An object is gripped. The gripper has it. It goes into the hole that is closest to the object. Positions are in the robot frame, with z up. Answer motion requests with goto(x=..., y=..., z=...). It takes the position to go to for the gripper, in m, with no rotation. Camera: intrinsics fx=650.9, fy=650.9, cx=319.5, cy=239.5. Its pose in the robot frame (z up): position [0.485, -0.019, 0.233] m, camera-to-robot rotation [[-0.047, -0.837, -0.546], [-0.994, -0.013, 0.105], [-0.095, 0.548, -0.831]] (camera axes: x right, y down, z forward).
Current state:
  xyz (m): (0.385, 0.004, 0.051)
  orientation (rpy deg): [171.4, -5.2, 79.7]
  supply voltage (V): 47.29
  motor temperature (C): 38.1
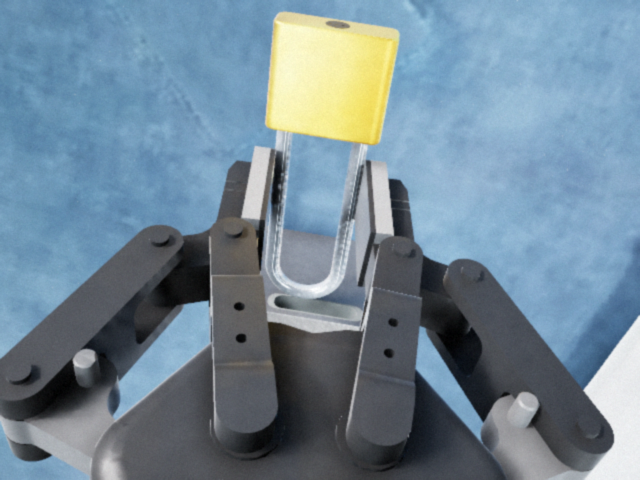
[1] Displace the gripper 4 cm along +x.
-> goto(x=0.425, y=0.004, z=0.051)
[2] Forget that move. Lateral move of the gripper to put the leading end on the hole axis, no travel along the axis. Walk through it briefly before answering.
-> Now at (0.385, 0.004, 0.051)
Move by (-0.001, -0.006, 0.002)
x: 0.385 - 0.001 = 0.384
y: 0.004 - 0.006 = -0.002
z: 0.051 + 0.002 = 0.053
Final answer: goto(x=0.384, y=-0.002, z=0.053)
